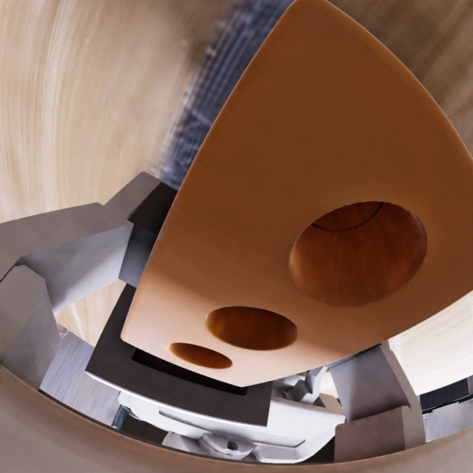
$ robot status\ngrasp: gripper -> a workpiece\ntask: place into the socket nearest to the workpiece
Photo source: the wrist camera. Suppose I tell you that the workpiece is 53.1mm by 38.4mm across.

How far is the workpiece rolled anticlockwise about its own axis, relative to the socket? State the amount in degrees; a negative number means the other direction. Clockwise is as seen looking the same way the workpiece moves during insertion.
-1
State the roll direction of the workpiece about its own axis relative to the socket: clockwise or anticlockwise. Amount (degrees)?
1° clockwise
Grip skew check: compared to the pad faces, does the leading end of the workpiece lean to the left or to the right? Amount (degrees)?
0°
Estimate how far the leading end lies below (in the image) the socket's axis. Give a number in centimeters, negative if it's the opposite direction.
-0.18
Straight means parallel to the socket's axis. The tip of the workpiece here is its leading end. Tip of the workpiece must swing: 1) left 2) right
2
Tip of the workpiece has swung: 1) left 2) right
1
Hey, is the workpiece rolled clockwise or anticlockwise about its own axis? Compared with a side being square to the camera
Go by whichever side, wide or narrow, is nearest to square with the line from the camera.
Anticlockwise
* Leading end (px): [196, 326]
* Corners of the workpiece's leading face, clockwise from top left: [156, 264], [255, 313], [241, 388], [119, 339]
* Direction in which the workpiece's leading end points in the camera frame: [-0.49, 0.59, 0.64]
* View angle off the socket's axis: 23°
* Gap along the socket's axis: 1.48 cm
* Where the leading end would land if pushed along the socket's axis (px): [187, 336]
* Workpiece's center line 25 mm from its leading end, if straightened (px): [217, 303]
